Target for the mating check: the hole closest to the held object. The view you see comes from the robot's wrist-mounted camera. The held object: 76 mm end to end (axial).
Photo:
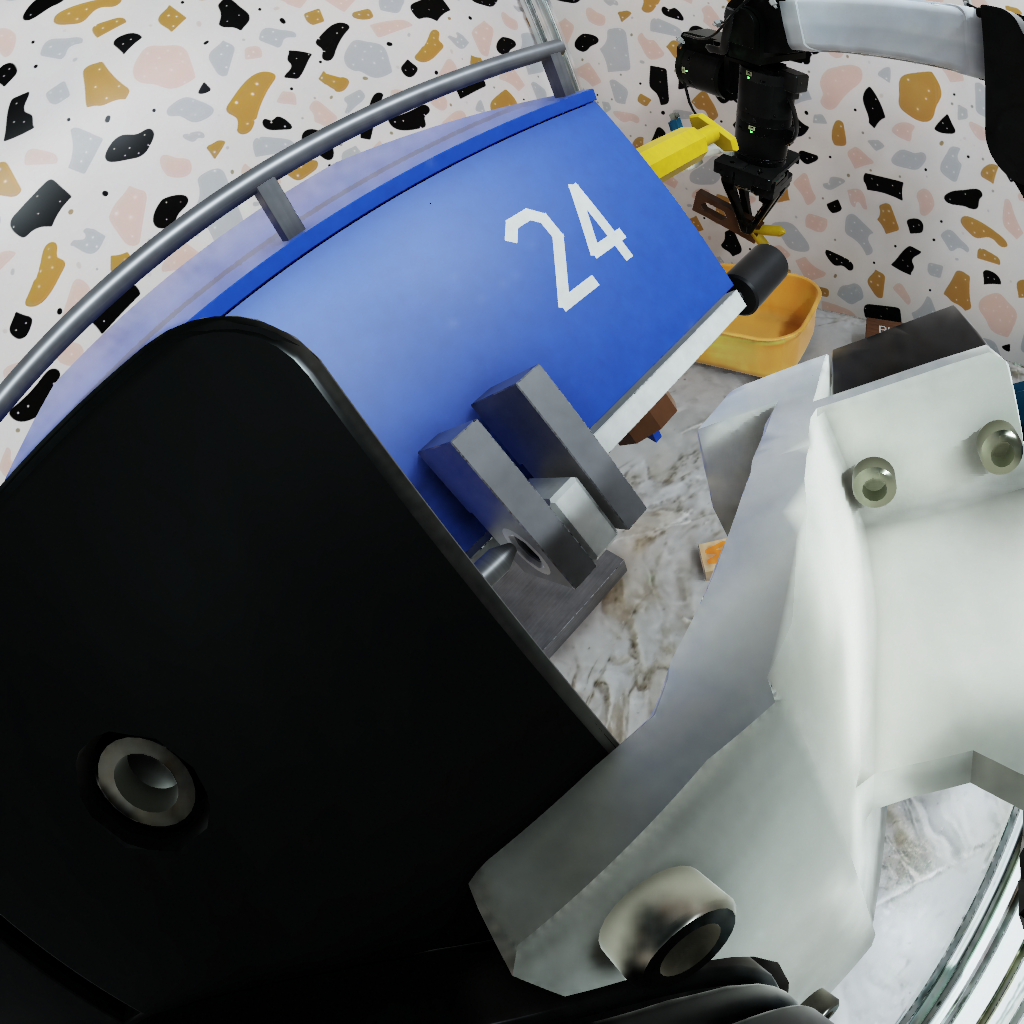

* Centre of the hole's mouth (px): [526, 551]
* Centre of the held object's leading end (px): [513, 546]
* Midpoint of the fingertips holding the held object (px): [332, 700]
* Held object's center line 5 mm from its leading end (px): [498, 559]
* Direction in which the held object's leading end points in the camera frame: [0.69, -0.63, 0.35]
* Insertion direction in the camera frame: [0.68, -0.68, 0.26]
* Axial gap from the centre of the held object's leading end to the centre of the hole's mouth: 1.7 mm
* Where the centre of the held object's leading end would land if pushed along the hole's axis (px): [518, 541]
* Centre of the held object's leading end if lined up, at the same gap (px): [521, 556]
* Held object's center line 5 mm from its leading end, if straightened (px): [499, 560]
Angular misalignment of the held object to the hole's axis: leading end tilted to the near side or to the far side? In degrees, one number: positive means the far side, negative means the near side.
5
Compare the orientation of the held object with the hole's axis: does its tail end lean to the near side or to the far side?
Near side
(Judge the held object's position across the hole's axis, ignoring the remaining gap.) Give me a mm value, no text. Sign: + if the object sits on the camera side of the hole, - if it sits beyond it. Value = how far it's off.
2.0
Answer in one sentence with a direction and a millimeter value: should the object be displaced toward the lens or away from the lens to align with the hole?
It should be displaced 2.0 mm away from the lens.
